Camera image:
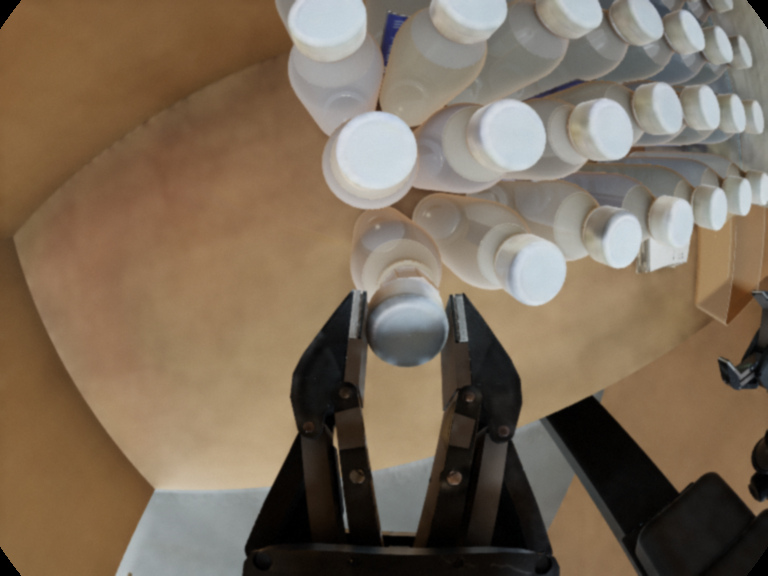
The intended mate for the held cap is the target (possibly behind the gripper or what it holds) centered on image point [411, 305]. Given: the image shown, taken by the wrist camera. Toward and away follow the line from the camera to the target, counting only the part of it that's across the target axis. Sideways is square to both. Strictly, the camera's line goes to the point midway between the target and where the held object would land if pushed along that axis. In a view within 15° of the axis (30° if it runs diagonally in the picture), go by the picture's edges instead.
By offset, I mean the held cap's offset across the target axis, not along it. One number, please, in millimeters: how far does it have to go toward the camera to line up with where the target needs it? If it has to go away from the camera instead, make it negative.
+0.9 mm
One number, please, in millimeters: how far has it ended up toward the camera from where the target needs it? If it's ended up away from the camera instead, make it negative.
-0.9 mm
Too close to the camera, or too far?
Too far.
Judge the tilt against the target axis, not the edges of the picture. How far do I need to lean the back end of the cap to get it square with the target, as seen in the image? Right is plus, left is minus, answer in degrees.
6°
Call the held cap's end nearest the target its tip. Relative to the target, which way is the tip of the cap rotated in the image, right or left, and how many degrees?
Right, 6 degrees
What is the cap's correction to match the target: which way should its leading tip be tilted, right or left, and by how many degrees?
Left, 6 degrees
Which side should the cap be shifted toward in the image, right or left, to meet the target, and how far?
Right, 3.5 mm
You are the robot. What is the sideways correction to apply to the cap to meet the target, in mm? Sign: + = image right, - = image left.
+3.5 mm
